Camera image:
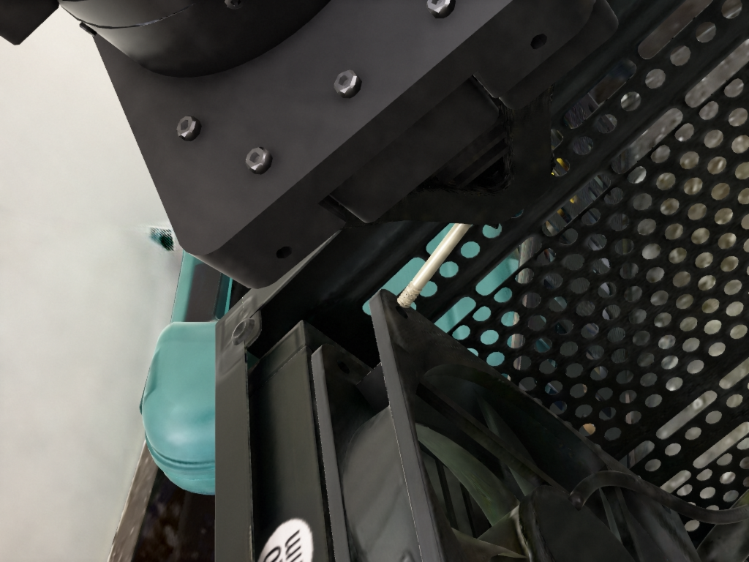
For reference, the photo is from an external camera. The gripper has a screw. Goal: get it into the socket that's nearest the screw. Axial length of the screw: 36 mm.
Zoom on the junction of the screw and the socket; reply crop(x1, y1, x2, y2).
crop(350, 200, 520, 370)
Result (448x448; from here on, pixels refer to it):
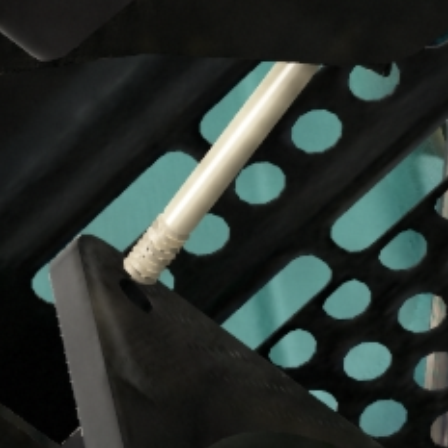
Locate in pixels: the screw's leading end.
(137, 274)
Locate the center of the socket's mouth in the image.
(135, 295)
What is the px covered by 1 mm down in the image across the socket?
10.9
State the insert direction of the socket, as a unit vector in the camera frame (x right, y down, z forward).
[-0.69, 0.65, 0.30]
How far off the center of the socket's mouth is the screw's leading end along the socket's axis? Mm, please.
2.8 mm
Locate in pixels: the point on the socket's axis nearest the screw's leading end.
(156, 276)
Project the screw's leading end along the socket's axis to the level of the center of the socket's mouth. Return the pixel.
(115, 294)
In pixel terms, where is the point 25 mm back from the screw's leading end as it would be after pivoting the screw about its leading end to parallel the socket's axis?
(337, 90)
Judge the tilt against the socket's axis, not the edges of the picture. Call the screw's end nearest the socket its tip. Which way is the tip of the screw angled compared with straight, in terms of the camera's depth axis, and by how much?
Away from the camera, 11.7°
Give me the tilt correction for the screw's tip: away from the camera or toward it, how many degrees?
Toward the camera, 11.7°
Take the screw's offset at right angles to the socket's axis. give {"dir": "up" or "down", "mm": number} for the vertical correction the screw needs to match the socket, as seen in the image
{"dir": "down", "mm": 1.3}
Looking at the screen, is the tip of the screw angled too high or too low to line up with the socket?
Too low
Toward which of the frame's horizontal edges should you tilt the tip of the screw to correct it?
Toward the top edge
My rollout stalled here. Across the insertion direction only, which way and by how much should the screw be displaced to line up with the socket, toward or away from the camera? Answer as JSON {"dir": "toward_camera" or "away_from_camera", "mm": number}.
{"dir": "away_from_camera", "mm": 4.2}
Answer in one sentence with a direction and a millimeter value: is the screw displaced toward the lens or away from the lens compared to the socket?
It is displaced 4.2 mm toward the lens.
